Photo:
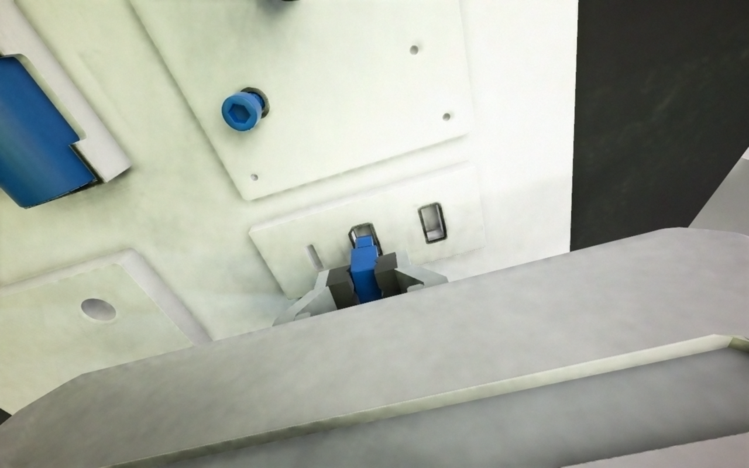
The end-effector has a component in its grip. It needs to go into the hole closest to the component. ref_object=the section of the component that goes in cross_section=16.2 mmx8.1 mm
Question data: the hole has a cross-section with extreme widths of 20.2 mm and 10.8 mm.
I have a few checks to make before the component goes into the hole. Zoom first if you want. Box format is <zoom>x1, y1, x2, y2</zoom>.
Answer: <zoom>290, 170, 430, 310</zoom>
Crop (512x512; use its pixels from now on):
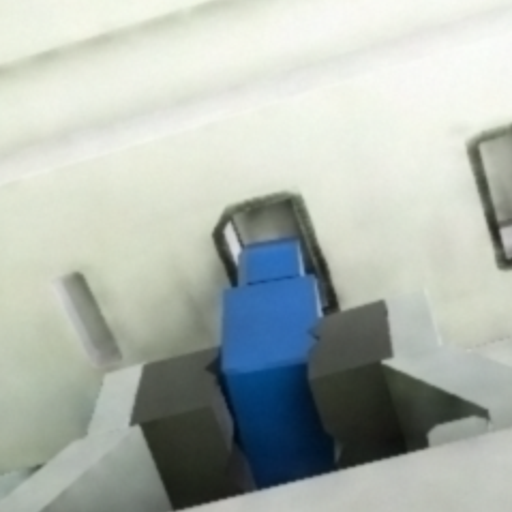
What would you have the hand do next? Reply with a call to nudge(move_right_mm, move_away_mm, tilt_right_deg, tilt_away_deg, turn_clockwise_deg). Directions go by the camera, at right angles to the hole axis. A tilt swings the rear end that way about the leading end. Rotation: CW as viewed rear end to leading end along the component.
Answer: nudge(0.0, 4.8, 1, 1, -7)
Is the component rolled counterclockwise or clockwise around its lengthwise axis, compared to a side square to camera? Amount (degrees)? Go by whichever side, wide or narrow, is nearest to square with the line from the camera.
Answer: 7° counterclockwise
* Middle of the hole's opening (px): (275, 264)
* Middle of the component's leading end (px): (277, 291)
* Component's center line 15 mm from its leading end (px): (280, 361)
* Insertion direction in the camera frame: [-0.06, -0.54, 0.84]
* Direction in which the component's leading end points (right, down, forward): [-0.05, -0.53, 0.85]
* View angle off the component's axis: 35°
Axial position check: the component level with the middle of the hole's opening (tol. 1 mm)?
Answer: No
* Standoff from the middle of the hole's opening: 13.5 mm
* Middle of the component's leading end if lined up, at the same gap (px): (279, 320)
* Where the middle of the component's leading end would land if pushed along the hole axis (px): (273, 236)
